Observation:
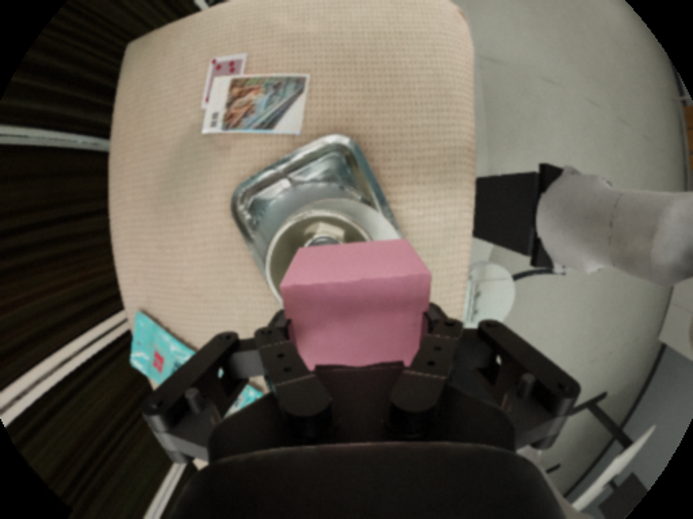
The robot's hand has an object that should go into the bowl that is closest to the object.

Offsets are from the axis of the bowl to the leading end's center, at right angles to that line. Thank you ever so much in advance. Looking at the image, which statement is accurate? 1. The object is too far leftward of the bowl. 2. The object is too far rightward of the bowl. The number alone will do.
2

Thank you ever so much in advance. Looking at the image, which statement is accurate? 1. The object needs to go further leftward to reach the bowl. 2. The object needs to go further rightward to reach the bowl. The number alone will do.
1

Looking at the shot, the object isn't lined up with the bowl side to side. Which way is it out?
Right

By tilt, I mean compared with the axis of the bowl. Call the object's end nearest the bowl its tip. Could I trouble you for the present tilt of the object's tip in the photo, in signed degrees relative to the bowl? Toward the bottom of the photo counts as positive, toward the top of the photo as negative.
-8.0°

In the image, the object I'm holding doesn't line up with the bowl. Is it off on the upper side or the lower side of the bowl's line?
upper
